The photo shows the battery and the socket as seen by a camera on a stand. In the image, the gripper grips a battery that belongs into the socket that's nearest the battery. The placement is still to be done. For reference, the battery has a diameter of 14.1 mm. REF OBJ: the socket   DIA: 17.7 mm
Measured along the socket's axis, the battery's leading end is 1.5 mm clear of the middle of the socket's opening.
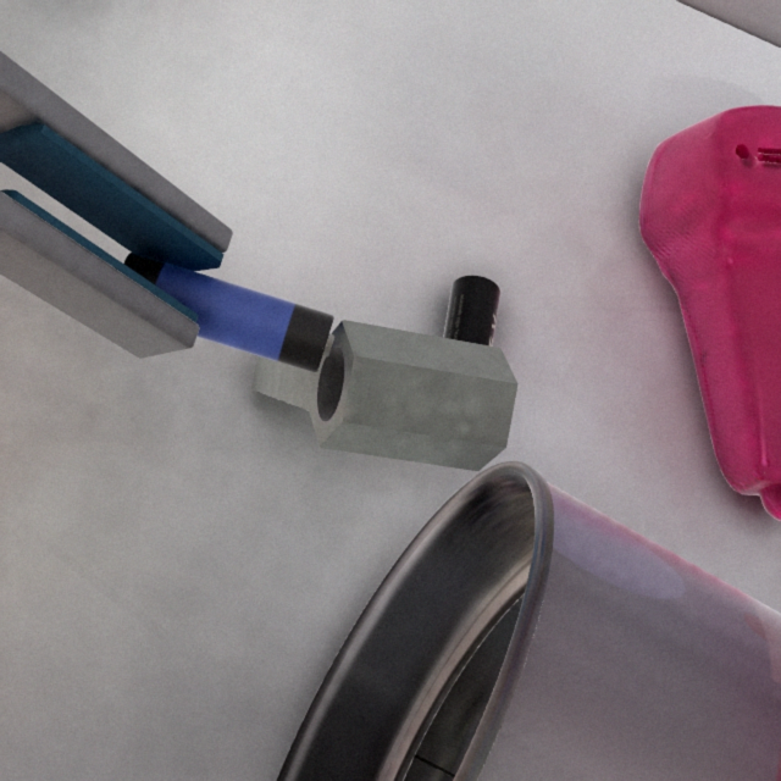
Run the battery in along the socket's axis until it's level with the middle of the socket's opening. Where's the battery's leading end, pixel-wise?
[337, 347]
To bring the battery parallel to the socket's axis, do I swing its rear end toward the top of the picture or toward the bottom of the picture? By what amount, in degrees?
8° down
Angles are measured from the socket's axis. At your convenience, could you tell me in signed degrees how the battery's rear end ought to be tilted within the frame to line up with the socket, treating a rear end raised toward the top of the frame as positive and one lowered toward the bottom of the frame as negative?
-8°
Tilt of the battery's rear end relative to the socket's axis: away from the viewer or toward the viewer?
away
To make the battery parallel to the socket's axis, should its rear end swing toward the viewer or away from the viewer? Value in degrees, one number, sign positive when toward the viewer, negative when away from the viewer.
18
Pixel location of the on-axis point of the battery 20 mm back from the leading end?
[248, 320]
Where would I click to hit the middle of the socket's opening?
[330, 383]
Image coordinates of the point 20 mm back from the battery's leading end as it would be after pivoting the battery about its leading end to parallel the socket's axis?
[249, 332]
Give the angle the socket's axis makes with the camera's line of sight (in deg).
71
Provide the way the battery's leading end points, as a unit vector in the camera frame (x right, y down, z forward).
[0.95, 0.30, 0.04]
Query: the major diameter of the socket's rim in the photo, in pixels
77
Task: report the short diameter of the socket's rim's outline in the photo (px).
25
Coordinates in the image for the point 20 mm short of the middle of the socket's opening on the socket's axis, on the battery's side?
[248, 370]
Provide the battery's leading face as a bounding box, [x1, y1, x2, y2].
[323, 318, 340, 374]
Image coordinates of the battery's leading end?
[331, 346]
